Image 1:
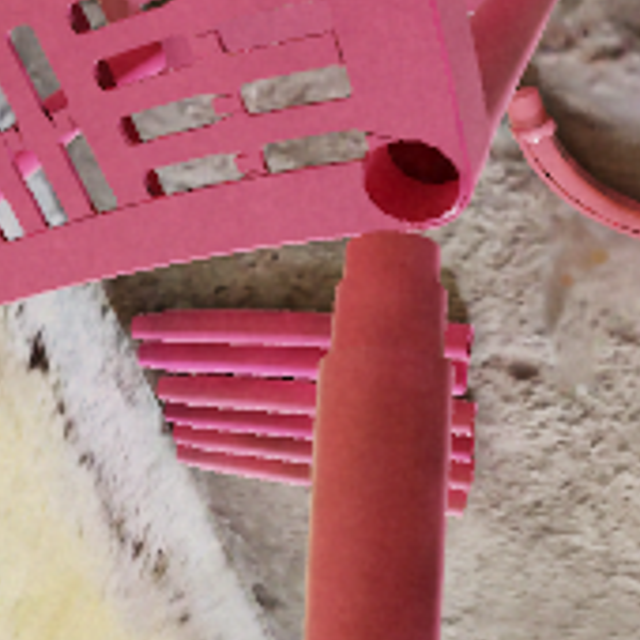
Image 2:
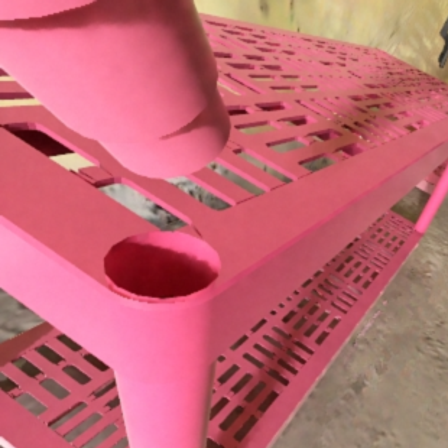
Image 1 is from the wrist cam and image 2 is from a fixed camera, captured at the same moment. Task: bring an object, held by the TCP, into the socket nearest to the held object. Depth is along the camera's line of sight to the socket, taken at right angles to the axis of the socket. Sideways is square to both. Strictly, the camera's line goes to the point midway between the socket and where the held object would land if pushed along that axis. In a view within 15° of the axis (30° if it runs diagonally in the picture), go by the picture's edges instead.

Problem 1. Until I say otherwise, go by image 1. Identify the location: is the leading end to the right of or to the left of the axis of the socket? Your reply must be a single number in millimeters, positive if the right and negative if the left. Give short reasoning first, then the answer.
Leading end at (394, 250), socket at (411, 181)
Gap along the axis ≈ 30.8 mm
Pushed straight in, it lands at (427, 186)
Its miss has a component of 16.2 px to the right
Scale that way ≈ 4.61 px/mm
Offset = 16.2 / 4.61 = 3.5 mm
=> +3.5
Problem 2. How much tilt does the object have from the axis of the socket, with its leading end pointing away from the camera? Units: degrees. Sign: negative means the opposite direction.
-30
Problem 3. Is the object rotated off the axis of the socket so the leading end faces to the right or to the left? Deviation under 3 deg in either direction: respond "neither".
left
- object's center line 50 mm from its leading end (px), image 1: (379, 499)
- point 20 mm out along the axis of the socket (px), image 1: (389, 221)
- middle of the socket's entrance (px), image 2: (166, 262)
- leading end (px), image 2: (171, 129)
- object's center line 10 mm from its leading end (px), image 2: (131, 71)
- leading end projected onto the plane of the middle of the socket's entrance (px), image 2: (172, 273)
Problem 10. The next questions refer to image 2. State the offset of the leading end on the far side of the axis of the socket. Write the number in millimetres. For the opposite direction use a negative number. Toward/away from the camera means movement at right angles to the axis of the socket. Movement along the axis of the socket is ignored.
-3.4
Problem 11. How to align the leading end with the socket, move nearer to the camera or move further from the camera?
further
